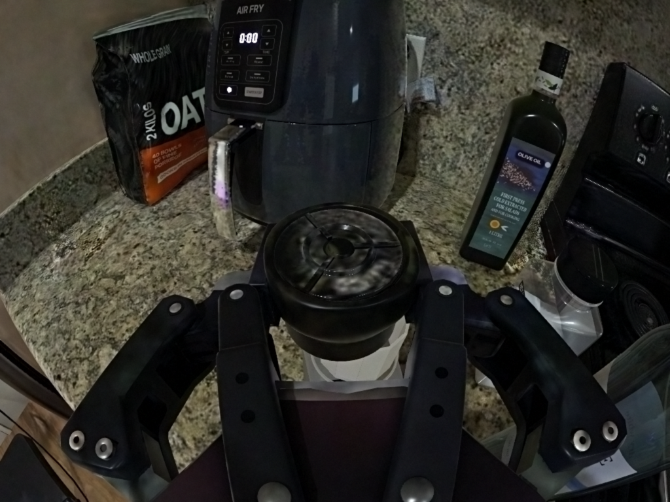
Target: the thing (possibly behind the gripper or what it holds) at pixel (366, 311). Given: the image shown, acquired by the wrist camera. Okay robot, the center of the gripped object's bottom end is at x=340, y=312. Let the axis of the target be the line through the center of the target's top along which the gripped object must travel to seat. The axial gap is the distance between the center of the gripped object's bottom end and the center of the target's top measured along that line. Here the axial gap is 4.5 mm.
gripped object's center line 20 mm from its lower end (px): x=339, y=282
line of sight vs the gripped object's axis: 33°
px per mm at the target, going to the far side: 1.8
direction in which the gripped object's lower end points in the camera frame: [0.02, 0.71, 0.70]
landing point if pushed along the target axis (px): x=339, y=318
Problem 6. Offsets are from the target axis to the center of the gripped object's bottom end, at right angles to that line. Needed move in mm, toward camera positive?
-6.3 mm
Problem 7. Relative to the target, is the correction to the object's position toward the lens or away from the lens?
Away from the lens
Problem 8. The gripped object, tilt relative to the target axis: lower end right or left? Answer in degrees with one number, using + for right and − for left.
4
